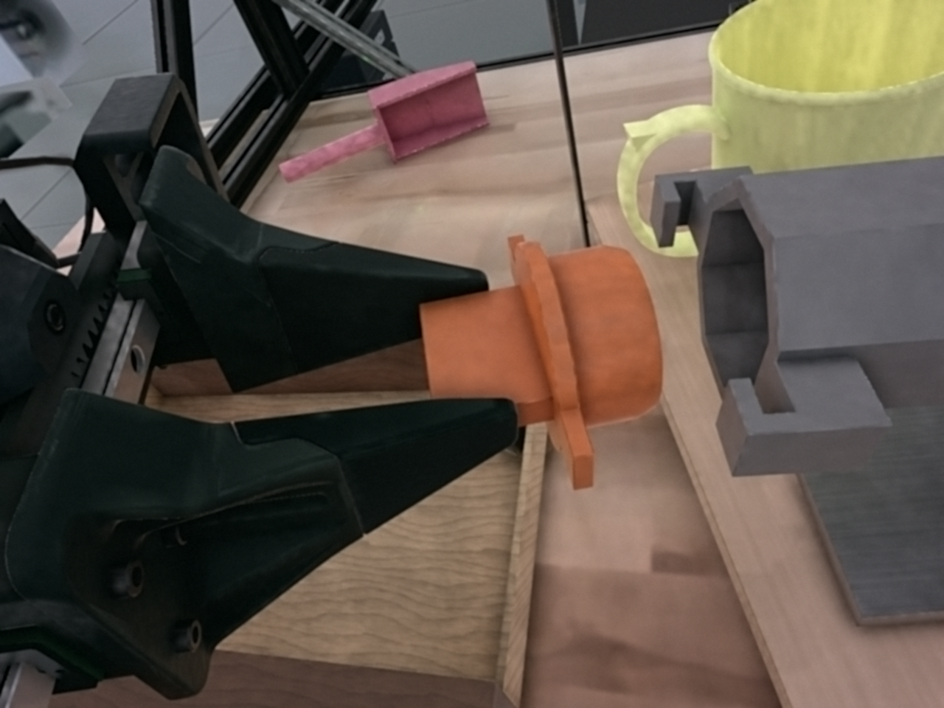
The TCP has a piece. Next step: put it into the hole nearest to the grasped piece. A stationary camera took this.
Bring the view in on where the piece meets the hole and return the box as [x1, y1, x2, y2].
[370, 90, 870, 590]
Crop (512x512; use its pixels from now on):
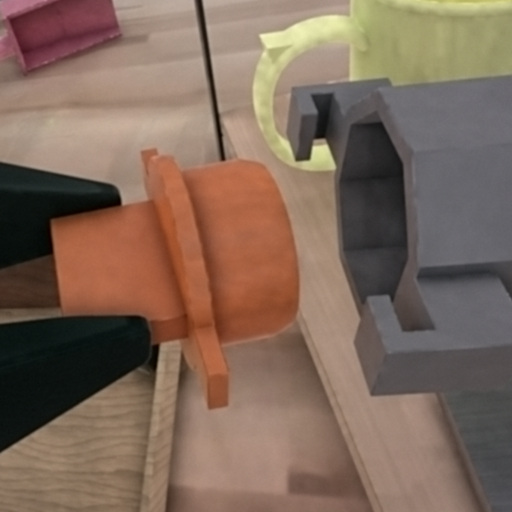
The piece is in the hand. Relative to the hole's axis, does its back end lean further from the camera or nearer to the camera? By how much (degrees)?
Nearer, 5 degrees
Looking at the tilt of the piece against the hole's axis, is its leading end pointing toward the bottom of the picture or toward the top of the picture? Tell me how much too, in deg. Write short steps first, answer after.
Leading end at (270, 244)
30 mm back along its center line: (133, 271)
If it were straight, that would be at (131, 255)
The difference has a component of 16.0 px toward the bottom of the picture
At about 4.63 px/mm, that's 16.0 / 4.63 = 3.5 mm
Its back end leans asin(3.5 / 30) = 7° that way, so its leading end points toward the top of the picture
=> Up, 7 degrees
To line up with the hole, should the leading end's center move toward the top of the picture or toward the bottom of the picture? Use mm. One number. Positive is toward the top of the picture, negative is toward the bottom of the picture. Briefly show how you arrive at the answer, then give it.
Leading end at (270, 244), hole at (368, 214)
Gap along the axis ≈ 20.3 mm
Pushed straight in, it lands at (368, 236)
Its miss has a component of 22.0 px toward the bottom of the picture
Scale that way ≈ 4.76 px/mm
Offset = 22.0 / 4.76 = 4.6 mm
=> 4.6
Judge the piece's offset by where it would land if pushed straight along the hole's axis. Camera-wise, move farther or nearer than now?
Nearer
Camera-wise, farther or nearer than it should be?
Farther
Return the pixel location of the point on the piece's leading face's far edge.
(251, 245)
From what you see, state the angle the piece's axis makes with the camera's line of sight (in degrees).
75 degrees
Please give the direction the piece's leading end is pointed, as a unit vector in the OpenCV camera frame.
[0.98, -0.19, 0.00]
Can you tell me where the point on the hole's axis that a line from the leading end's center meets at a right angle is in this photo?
(270, 222)
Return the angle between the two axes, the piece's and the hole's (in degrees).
8 degrees
